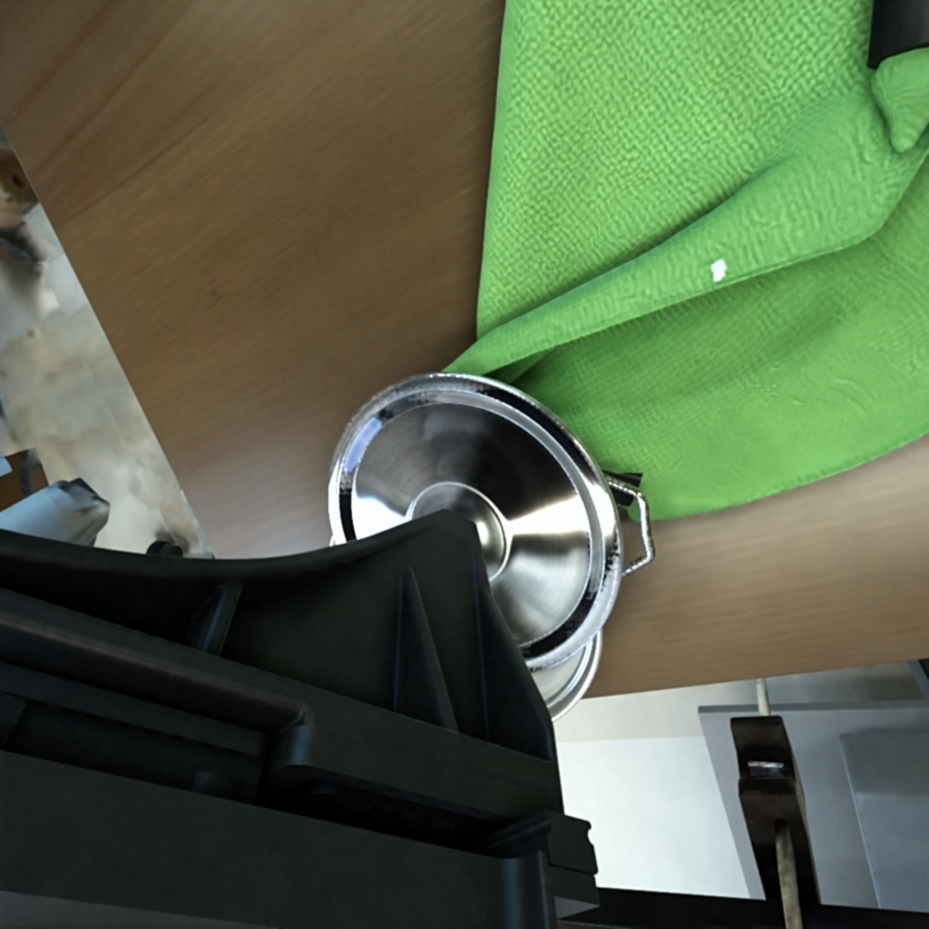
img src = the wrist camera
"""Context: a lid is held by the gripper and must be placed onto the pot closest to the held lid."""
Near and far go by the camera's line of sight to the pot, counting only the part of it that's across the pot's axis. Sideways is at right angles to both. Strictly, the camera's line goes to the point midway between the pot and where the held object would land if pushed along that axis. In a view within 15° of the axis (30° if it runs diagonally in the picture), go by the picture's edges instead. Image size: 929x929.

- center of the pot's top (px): (452, 609)
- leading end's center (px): (461, 531)
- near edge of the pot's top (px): (543, 510)
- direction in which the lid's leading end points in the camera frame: [0.44, -0.30, 0.85]
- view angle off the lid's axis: 36°
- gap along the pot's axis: 4.6 mm
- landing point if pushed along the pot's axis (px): (467, 525)
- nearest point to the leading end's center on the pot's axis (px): (446, 616)

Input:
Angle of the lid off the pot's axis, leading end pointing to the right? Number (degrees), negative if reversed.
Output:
2

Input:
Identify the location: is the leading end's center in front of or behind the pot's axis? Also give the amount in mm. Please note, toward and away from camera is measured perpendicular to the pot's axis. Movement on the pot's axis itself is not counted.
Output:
in front, 28.1 mm

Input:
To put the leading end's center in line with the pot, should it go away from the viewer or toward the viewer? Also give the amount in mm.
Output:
away, 28.1 mm

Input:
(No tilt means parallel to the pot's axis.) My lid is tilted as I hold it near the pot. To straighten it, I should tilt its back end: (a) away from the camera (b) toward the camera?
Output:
b

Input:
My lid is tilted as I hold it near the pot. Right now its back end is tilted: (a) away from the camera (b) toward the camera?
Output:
a
